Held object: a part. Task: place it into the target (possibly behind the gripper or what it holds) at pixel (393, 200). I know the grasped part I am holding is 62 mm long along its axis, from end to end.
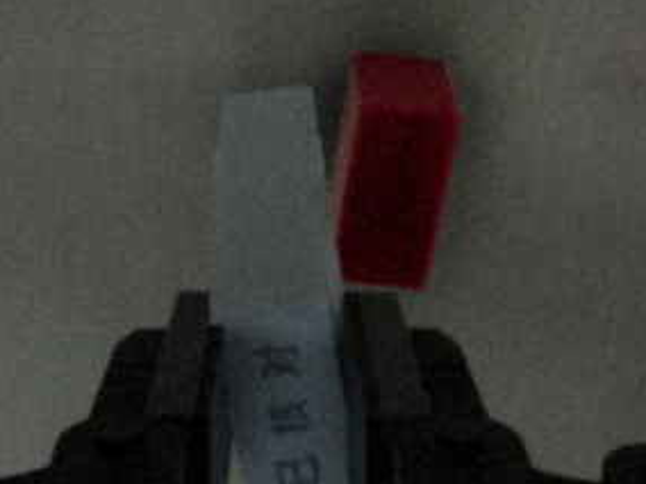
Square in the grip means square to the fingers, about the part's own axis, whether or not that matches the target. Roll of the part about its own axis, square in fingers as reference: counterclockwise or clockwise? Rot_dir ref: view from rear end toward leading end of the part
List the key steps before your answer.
Across its leading end, its midline runs from (238, 186) to (324, 174)
Square in the fingers, that would run from (238, 181) to (325, 180)
So it's rolled about 8° counterclockwise
So: Counterclockwise
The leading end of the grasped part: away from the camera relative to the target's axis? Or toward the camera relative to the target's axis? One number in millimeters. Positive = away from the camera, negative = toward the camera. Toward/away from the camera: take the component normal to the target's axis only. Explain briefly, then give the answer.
Leading end at (281, 180), target at (393, 200)
Gap along the axis ≈ 3.0 mm
Pushed straight in, it lands at (281, 171)
Its miss has a component of 37.5 px toward the camera
Scale that way ≈ 4.91 px/mm
Offset = 37.5 / 4.91 = 7.6 mm
So: -7.6
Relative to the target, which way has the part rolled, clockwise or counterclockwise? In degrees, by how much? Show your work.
Across its leading end, its midline runs from (238, 186) to (324, 174)
Matched to the target, that would run from (238, 176) to (324, 185)
So it's rolled about 16° counterclockwise
So: Counterclockwise, 16 deg
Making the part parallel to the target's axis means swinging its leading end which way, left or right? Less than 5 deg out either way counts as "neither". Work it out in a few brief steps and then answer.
Leading end at (281, 180)
50 mm back along its center line: (287, 363)
If it were straight, that would be at (282, 375)
The difference has a component of 6.0 px right
At about 7.5 px/mm, that's 6.0 / 7.5 = 0.8 mm
Its rear end leans asin(0.8 / 50) = 1° that way, so its leading end points left
So: neither
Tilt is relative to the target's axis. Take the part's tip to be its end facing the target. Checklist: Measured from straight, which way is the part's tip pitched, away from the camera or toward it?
The tip is pitched 2° away from the camera.
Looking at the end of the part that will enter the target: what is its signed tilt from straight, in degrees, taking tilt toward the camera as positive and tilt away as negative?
-2°
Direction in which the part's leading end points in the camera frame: [0.01, -0.37, 0.93]
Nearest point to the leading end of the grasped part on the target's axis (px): (395, 209)
